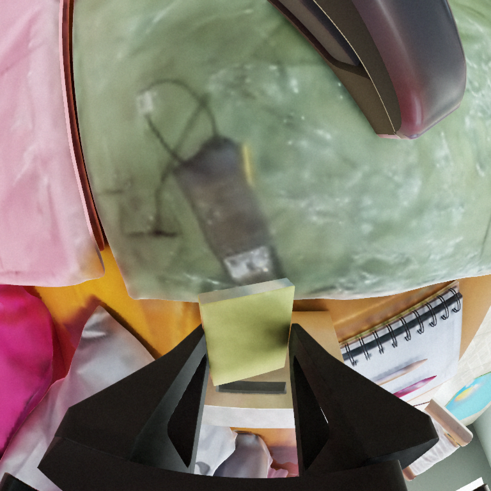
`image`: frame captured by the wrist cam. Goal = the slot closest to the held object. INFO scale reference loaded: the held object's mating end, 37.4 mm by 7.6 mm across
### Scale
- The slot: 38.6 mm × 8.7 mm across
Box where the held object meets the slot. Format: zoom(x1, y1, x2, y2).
zoom(180, 250, 360, 430)
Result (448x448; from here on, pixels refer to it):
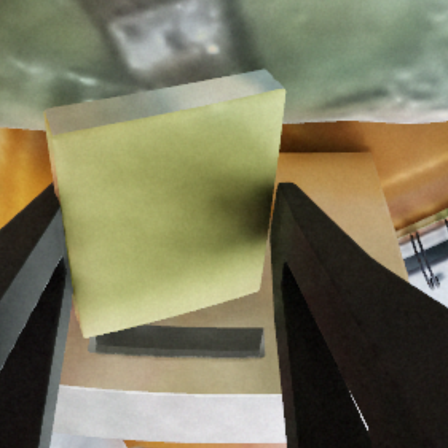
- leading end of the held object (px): [169, 304]
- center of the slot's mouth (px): [176, 342]
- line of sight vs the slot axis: 33°
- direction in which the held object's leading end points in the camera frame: [0.00, 0.92, 0.40]
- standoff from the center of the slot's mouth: 15.7 mm
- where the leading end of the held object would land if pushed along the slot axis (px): [169, 345]
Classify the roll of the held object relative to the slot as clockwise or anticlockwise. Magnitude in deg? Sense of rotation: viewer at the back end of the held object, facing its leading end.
anticlockwise, 23°
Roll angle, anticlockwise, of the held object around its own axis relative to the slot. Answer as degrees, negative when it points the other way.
+23
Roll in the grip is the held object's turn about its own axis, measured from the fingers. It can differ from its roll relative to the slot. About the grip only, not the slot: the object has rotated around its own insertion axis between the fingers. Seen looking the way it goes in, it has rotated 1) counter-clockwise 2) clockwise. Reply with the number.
1
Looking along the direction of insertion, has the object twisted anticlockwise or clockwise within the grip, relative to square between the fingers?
anticlockwise
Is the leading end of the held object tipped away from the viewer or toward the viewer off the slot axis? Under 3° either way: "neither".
neither
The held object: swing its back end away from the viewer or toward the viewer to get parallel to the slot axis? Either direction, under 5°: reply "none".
none
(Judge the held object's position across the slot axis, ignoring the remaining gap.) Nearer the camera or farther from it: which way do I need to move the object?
Farther from it.
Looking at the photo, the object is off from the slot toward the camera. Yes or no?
Yes
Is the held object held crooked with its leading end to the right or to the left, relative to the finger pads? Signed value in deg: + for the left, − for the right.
-1
